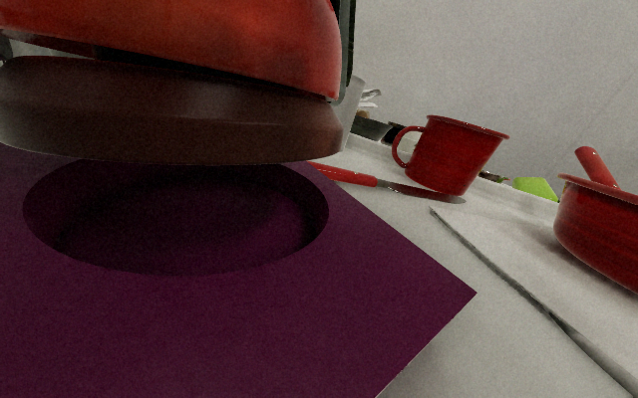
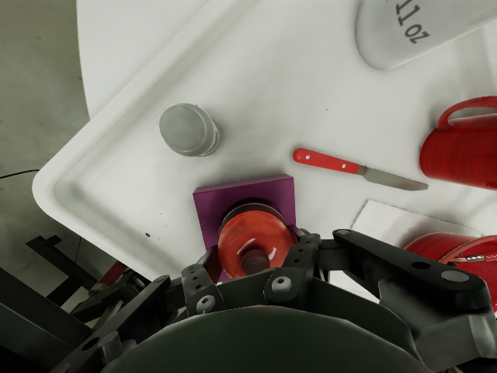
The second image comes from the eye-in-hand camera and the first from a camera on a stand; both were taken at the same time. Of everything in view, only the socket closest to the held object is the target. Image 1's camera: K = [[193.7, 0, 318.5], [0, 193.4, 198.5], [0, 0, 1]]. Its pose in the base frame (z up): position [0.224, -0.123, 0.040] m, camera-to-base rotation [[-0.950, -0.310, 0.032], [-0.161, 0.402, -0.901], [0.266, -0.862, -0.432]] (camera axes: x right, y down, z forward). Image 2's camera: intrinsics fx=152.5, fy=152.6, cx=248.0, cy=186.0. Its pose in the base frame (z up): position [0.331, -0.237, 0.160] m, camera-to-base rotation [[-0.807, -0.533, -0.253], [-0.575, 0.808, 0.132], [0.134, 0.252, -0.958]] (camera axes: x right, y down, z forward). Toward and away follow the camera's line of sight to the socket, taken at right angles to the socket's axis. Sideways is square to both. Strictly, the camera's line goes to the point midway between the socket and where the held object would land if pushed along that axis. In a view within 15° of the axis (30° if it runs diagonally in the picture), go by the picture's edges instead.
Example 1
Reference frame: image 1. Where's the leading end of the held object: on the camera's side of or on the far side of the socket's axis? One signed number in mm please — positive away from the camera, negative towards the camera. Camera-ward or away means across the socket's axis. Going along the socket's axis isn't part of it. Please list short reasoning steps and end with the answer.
Image 1: leading end at x=220, y=136, socket at x=221, y=183
Image 2: leading end at x=253, y=237, socket at x=252, y=228
Let g be the gap along the axis, d the offset away from image 1's camera, and s the offset to the right in image 1
s ≈ -1.0 mm
In image 1 it looks 14.1 mm out along the axis: 0.9 g + 0.44 d = 14.1
In image 2 it looks 8.2 mm out along the axis: 0.52 g - 0.81 d + 0.27 s = 8.2
Solving: g = 15.8 mm, d = -0.3 mm
Final answer: -0.3
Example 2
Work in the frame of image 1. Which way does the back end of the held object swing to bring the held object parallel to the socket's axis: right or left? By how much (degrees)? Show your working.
Leading end at x=220, y=136
20 mm back along its center line: x=213, y=55
If it were straight, that would be at x=224, y=56
The difference has a component of 12.2 px left
At about 4.65 px/mm, that's 12.2 / 4.65 = 2.6 mm
Its back end leans asin(2.6 / 20) = 7° that way, so its leading end points right
Final answer: Right, 7°
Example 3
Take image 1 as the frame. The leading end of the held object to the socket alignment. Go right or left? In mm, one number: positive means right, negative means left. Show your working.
Leading end at x=220, y=136, socket at x=221, y=183
Gap along the axis ≈ 15.9 mm
Pushed straight in, it lands at x=218, y=183
Its miss has a component of 3.3 px left
Scale that way ≈ 3.36 px/mm
Offset = 3.3 / 3.36 = 1.0 mm
Final answer: 1.0
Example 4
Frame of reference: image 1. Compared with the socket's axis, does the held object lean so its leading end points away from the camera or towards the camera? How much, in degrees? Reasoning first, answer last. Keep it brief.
If it were straight, the held object would be seen about 76° from end-on
It's seen about 83° from end-on
Its back end leans 83 - 76 = 7° away from the camera, so its leading end points towards the camera
Final answer: Towards, 7°
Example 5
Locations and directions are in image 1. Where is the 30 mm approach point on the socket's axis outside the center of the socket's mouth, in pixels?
x=227, y=84
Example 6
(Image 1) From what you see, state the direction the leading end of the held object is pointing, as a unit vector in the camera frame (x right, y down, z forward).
[-0.10, 0.92, 0.39]
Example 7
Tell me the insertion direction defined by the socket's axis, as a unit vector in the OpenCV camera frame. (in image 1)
[-0.27, 0.86, 0.43]
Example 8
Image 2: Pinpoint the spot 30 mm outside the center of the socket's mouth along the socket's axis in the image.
x=257, y=245
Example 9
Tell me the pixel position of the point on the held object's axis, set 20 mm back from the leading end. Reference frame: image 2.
x=254, y=247
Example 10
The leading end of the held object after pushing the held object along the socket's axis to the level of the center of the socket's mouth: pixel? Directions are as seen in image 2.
x=251, y=229
